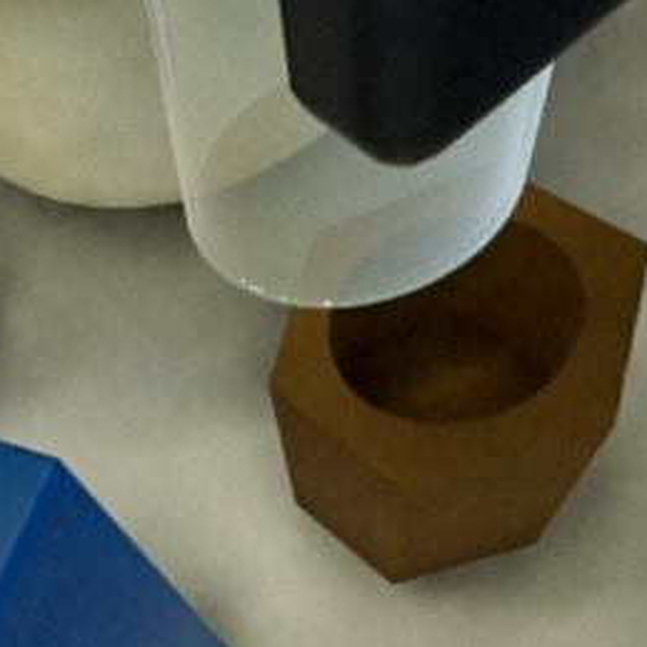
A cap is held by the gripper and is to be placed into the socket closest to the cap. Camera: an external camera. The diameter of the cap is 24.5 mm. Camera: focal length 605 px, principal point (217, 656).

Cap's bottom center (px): (347, 173)
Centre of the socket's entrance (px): (450, 315)
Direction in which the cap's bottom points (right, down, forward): [0.18, 0.27, 0.95]
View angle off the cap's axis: 53 degrees
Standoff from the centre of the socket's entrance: 26.2 mm
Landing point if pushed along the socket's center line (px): (353, 397)
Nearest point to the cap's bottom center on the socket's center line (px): (500, 42)

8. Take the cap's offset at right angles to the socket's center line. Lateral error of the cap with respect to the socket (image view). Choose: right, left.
Left

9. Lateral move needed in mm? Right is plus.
10.0 mm

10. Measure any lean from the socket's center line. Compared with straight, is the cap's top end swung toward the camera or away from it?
The top end is swung away from the camera.

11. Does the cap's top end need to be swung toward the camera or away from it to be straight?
The top end needs to be swung toward the camera.

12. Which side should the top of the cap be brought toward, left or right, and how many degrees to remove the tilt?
Left, 3°

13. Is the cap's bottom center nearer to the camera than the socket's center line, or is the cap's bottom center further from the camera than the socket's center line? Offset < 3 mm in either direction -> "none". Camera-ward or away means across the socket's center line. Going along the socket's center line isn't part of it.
Nearer

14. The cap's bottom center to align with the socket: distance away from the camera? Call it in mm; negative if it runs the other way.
10.3
